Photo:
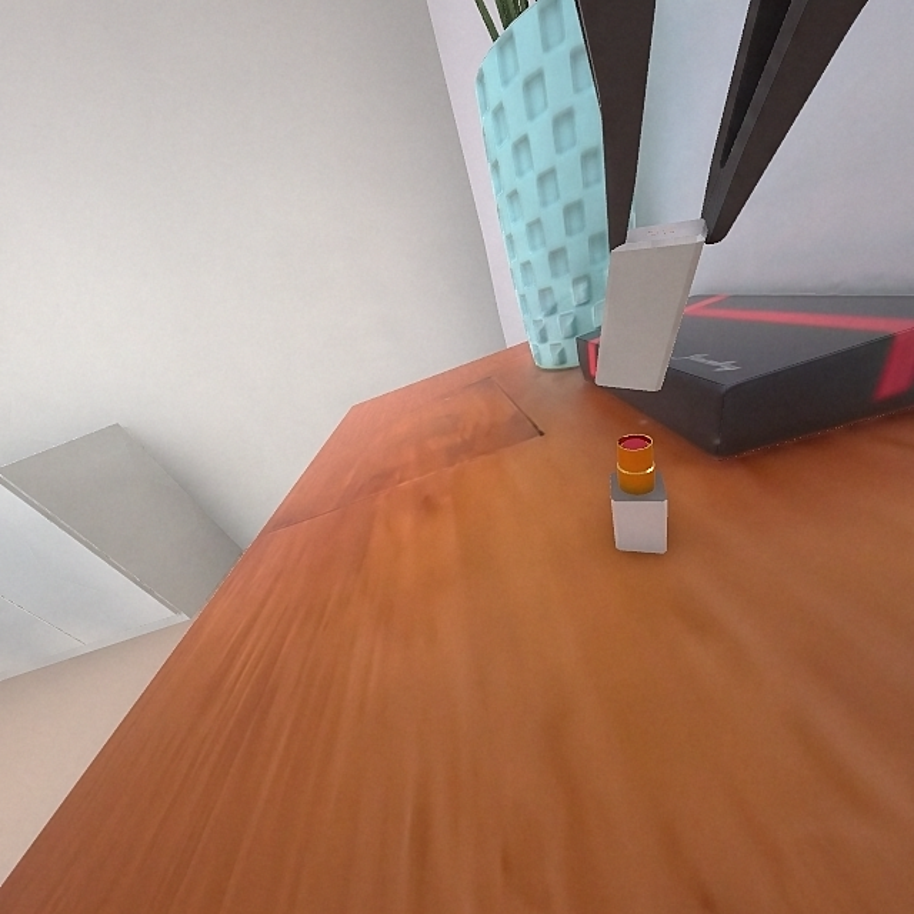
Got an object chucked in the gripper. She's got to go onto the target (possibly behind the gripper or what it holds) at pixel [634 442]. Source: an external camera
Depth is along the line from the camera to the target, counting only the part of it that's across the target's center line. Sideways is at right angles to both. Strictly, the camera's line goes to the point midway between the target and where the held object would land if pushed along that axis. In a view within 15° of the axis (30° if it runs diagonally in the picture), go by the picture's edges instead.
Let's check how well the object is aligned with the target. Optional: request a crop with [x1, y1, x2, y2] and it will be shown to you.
[500, 250, 760, 510]
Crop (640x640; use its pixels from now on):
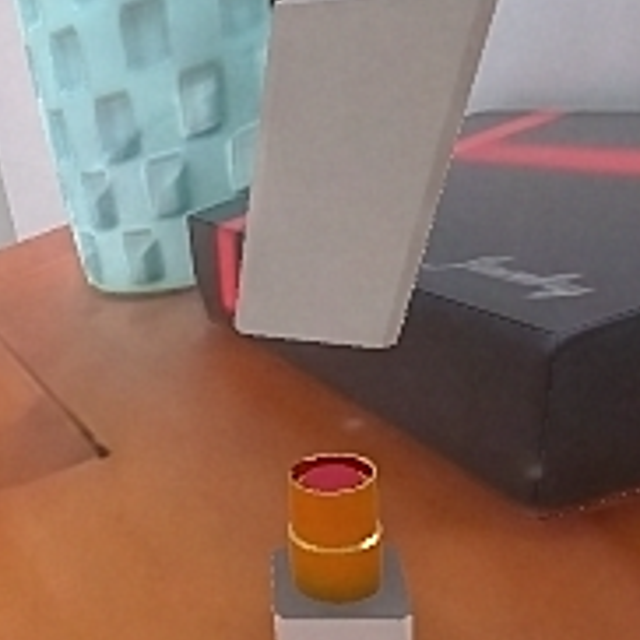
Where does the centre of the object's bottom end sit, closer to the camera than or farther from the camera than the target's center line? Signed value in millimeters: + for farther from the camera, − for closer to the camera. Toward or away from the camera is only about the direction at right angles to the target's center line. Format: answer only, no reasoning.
0.2
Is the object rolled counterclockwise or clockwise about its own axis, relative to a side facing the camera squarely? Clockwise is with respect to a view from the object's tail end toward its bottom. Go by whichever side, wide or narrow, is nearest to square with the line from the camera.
Clockwise
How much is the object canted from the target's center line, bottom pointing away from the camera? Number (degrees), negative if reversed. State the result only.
10
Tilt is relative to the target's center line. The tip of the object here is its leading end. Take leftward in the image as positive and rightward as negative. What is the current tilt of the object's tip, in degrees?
11°
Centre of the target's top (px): (331, 473)
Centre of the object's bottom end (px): (323, 303)
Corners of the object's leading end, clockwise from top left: (266, 266), (416, 275), (394, 349), (230, 332)
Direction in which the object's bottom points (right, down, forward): [0.21, 0.71, 0.67]
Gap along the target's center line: 30.8 mm
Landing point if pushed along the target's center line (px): (331, 472)
